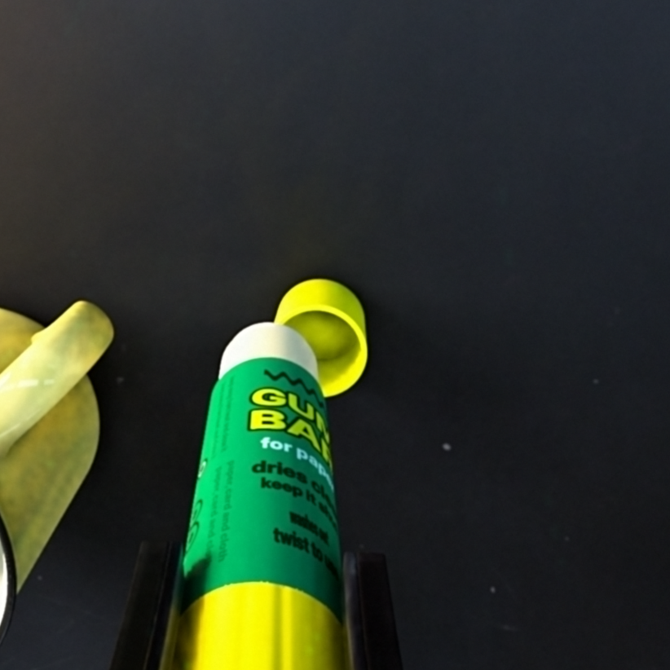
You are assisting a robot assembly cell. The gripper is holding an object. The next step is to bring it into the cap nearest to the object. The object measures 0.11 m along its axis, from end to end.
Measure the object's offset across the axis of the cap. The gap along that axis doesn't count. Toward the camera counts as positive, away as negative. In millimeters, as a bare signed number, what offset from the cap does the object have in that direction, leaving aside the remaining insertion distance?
2
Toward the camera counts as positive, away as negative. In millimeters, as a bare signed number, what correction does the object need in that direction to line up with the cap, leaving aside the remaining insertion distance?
-2
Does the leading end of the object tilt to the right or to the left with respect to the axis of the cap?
Left
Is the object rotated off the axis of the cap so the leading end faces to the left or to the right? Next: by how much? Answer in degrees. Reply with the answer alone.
Left, 6°
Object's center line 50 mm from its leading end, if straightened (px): (244, 452)
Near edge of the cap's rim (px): (325, 310)
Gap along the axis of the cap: 18 mm
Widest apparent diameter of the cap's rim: 89 px
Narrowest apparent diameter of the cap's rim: 81 px
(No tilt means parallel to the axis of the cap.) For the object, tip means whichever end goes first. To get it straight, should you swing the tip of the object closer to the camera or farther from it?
farther
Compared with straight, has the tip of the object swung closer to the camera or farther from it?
closer
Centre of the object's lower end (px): (269, 360)
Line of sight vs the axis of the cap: 23°
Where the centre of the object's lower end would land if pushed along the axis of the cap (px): (276, 336)
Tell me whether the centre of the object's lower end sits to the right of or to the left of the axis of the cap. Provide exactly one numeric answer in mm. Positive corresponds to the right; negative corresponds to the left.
-13
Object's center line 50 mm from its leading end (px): (265, 475)
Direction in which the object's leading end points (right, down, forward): [0.04, -0.32, 0.95]
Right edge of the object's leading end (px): (311, 366)
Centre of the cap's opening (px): (317, 351)
